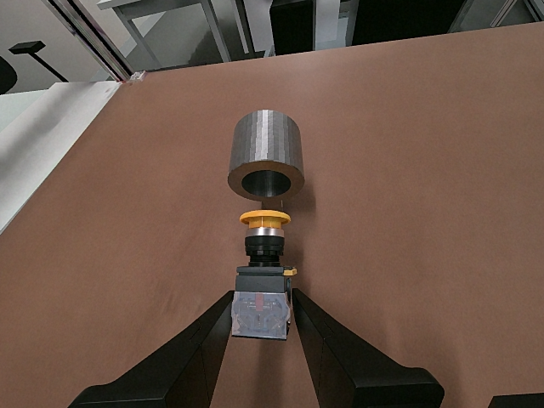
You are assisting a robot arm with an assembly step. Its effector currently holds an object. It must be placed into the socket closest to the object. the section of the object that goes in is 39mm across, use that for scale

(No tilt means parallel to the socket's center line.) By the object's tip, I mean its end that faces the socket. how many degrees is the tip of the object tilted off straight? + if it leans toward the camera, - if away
+8°
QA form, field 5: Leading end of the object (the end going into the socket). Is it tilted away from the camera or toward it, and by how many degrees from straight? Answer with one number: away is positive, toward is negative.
-8°
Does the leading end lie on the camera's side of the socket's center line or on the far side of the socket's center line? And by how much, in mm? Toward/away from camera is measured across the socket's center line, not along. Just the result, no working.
Far side, 0.2 mm
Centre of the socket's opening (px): (266, 185)
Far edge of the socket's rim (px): (266, 196)
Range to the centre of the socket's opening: 15.2 cm
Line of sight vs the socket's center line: 58°
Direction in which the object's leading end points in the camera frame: [0.00, -0.95, 0.31]
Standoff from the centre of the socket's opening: 26.8 mm
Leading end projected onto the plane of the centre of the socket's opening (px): (265, 185)
